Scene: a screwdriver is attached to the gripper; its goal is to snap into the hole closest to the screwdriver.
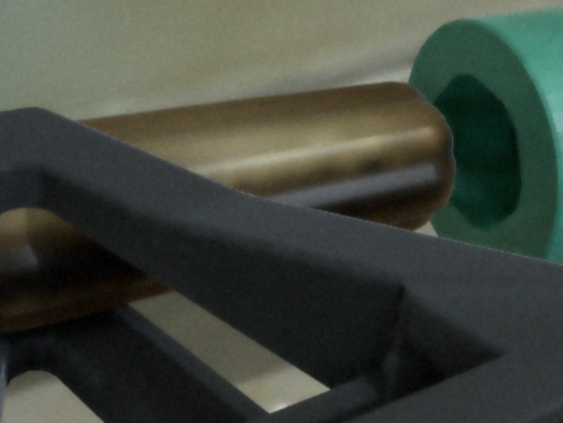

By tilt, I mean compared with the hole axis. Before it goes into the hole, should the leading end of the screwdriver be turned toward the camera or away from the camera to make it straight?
away
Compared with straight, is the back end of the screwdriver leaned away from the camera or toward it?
Away from the camera
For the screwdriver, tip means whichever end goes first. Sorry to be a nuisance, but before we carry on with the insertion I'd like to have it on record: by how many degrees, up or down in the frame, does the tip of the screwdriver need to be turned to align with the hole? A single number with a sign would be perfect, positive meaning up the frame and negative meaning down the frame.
+2°
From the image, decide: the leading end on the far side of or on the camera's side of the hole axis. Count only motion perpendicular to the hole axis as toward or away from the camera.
camera's side
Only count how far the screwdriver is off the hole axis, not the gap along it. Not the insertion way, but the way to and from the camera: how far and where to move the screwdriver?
2.5 mm farther from the camera
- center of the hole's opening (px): (472, 152)
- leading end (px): (439, 149)
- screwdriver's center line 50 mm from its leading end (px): (92, 212)
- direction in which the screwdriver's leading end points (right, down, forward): [0.85, -0.14, 0.51]
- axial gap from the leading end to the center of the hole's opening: 0.0074 m
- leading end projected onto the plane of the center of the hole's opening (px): (479, 140)
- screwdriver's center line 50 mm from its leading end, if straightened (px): (96, 222)
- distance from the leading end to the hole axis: 0.0030 m
